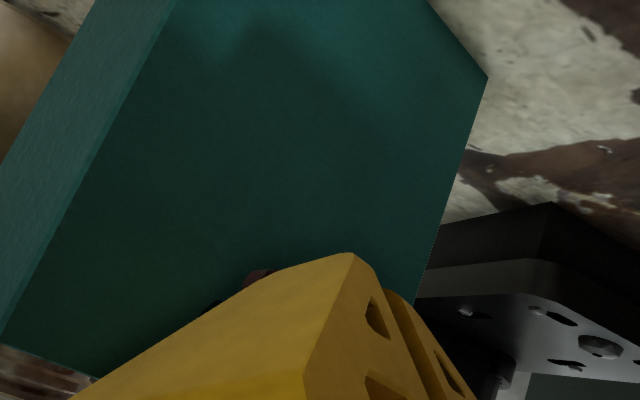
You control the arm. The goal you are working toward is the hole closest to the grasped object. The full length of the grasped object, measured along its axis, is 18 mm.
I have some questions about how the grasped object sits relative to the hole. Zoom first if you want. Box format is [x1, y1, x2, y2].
[90, 140, 350, 400]
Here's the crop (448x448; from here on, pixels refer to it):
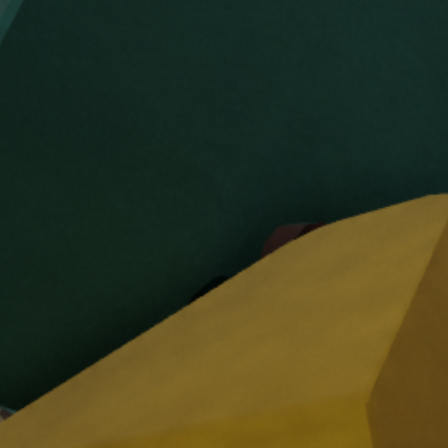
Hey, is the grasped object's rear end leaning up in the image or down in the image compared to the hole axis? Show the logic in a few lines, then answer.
Leading end at x=292, y=274
10 mm back along its center line: x=389, y=271
If it were straight, that would be at x=375, y=291
The difference has a component of 23.4 px up in the image
At about 13.18 px/mm, that's 23.4 / 13.18 = 1.8 mm
Its rear end leans asin(1.8 / 10) = 10° that way, so its leading end points down in the image
=> up
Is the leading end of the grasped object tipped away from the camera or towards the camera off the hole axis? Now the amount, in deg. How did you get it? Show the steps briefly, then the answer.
Leading end at x=292, y=274
10 mm back along its center line: x=389, y=271
If it were straight, that would be at x=375, y=291
The difference has a component of 11.0 px away from the camera
At about 9.29 px/mm, that's 11.0 / 9.29 = 1.2 mm
Its rear end leans asin(1.2 / 10) = 7° that way, so its leading end points towards the camera
=> 7° towards
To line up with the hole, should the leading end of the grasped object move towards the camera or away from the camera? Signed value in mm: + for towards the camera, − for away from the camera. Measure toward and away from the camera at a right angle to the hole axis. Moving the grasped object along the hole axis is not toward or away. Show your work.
Leading end at x=292, y=274, hole at x=227, y=332
Gap along the axis ≈ 5.9 mm
Pushed straight in, it lands at x=248, y=265
Its miss has a component of 3.6 px away from the camera
Scale that way ≈ 9.27 px/mm
Offset = 3.6 / 9.27 = 0.4 mm
=> 0.4
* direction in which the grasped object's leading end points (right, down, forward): [-0.80, 0.11, 0.59]
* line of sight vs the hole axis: 38°
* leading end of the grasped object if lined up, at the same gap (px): x=270, y=344
